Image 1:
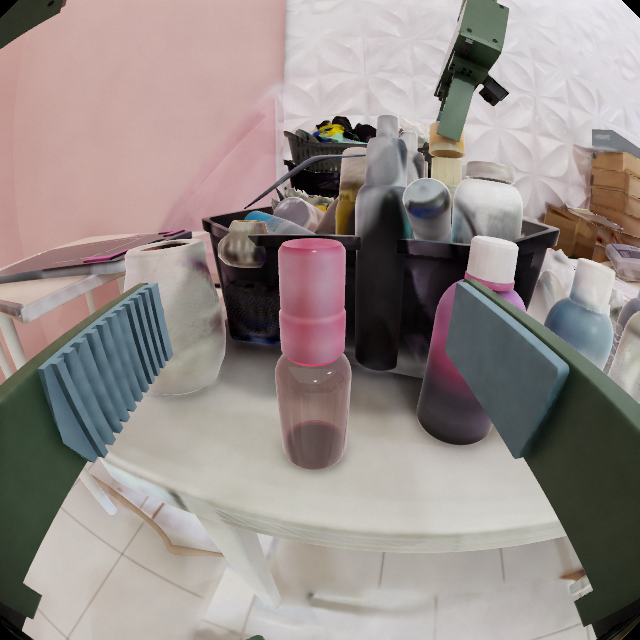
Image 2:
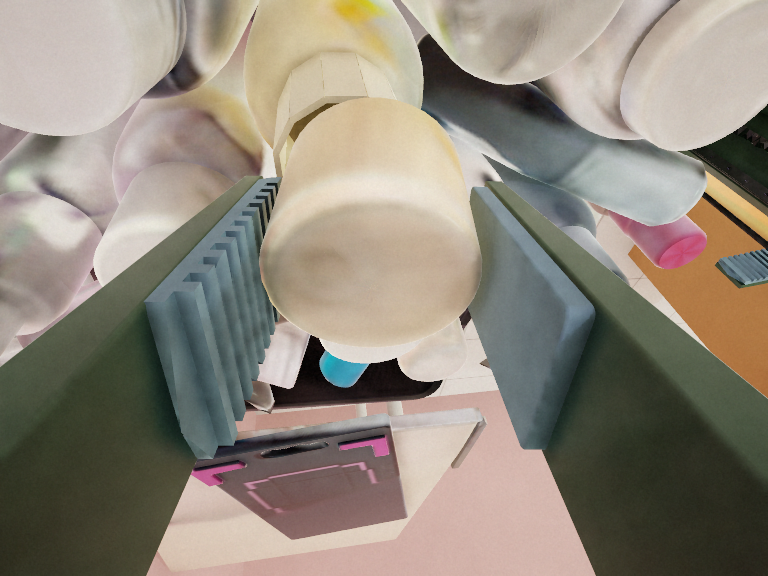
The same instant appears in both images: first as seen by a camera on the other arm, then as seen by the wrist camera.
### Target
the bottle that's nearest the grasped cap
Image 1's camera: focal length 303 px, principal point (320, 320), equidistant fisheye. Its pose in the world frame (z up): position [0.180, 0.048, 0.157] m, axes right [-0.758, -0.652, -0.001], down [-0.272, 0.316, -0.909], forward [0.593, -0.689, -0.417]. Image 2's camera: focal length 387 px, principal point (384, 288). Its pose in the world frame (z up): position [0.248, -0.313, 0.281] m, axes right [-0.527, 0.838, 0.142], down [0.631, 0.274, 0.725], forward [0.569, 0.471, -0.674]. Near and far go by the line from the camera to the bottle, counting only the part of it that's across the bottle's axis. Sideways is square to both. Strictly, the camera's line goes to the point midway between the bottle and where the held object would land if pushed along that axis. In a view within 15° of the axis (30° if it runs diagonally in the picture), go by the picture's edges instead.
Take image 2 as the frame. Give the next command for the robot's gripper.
Tilt the grasped cap's rear end 7.2° to the right, pivoting on its leading end. Shift the grasped cap 5.5 mm to the left and 2.3 mm toward the viewer. Then guide it straight on.
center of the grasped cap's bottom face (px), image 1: (447, 154)
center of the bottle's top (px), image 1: (447, 159)
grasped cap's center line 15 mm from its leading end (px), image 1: (447, 141)
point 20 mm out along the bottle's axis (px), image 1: (447, 142)
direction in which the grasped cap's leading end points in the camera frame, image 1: [-0.03, 0.95, 0.30]
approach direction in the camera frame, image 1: [0.00, 0.91, 0.42]
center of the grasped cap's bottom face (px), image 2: (374, 186)
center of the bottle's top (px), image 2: (347, 169)
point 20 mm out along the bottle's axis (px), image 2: (355, 221)
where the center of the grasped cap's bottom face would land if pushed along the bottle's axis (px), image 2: (372, 174)
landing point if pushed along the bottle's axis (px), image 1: (446, 159)
